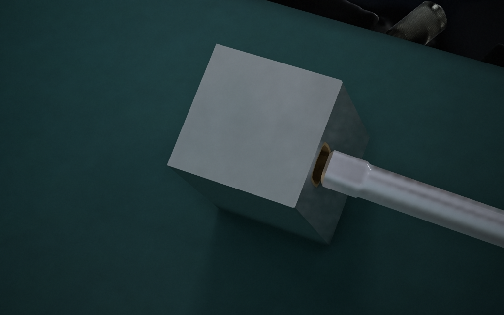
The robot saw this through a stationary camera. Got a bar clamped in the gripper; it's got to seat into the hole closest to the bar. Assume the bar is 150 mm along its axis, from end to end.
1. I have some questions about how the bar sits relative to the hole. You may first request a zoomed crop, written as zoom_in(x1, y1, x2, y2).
zoom_in(280, 40, 450, 210)
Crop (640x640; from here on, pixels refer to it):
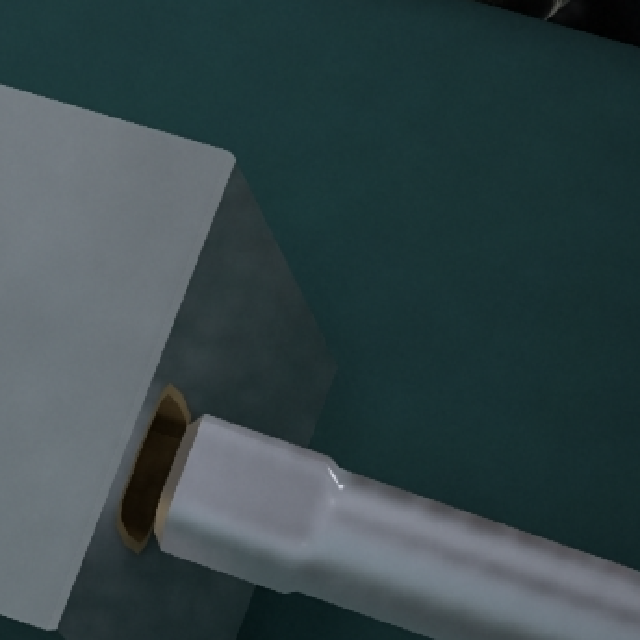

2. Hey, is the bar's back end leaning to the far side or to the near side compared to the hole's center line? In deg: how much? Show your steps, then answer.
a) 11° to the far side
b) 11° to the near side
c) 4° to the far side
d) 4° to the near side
If it were straight, the bar would be seen about 75° from end-on
It's seen about 86° from end-on
Its back end leans 86 - 75 = 11° to the far side, so its leading end points to the near side
So: a

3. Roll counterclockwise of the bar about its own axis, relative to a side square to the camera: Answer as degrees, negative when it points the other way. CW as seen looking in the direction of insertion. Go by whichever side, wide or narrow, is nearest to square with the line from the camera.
-17

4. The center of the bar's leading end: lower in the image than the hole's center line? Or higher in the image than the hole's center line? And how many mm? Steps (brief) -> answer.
Leading end at x=170, y=478, hole at x=153, y=469
Gap along the axis ≈ 1.4 mm
Pushed straight in, it lands at x=154, y=473
Its miss has a component of 3.6 px toward the bottom of the picture
Scale that way ≈ 12.99 px/mm
Offset = 3.6 / 12.99 = 0.3 mm
So: lower, 0.3 mm

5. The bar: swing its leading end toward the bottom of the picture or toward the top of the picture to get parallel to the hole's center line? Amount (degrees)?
down, 1°

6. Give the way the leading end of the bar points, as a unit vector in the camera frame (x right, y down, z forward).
[-0.94, -0.33, 0.13]

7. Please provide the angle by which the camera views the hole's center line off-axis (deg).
75°

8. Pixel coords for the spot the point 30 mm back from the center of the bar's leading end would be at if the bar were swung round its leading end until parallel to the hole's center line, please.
x=542, y=597

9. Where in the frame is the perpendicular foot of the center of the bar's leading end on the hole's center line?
x=170, y=474
